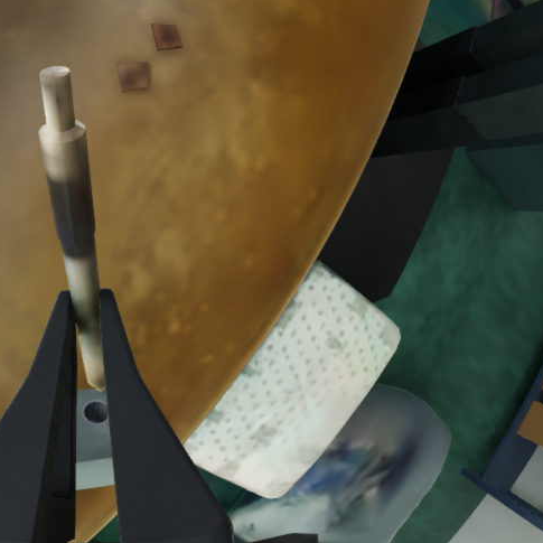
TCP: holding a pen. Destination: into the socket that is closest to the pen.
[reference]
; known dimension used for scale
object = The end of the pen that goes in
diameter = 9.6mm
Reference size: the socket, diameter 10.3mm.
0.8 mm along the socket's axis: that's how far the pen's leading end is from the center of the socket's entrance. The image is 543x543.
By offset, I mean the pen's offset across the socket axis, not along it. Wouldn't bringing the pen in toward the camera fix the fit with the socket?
Yes

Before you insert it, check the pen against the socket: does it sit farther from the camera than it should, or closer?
Farther

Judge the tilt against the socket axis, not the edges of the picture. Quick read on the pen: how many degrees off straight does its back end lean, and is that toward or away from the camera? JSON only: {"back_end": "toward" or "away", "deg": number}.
{"back_end": "toward", "deg": 6}

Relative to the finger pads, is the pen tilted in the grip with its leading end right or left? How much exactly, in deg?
0 degrees

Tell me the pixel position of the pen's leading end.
(101, 391)

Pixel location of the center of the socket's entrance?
(96, 412)

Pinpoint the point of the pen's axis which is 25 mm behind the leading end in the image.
(96, 364)

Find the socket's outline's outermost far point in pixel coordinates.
(97, 401)

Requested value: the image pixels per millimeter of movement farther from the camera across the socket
2.1

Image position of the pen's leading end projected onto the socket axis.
(96, 411)

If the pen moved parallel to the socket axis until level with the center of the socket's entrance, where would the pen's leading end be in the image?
(101, 392)

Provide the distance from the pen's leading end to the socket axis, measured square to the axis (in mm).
10.1
